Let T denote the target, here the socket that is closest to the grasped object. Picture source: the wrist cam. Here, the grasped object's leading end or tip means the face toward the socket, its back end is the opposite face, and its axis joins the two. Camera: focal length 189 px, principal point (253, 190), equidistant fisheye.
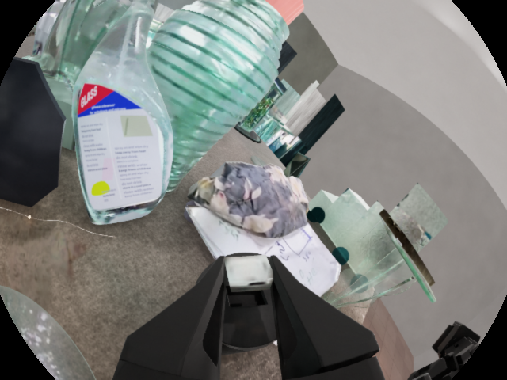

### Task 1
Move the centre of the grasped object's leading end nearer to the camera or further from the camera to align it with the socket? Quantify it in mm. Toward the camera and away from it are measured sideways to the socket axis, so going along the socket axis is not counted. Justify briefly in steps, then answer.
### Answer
Leading end at (248, 280), socket at (246, 295)
Gap along the axis ≈ 21.3 mm
Pushed straight in, it lands at (248, 291)
Its miss has a component of 3.3 px further from the camera
Scale that way ≈ 1.25 px/mm
Offset = 3.3 / 1.25 = 2.6 mm
So: 2.6 mm nearer
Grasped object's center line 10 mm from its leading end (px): (248, 273)
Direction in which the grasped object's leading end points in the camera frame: [-0.03, 0.78, 0.63]
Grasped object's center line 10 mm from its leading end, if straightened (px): (248, 272)
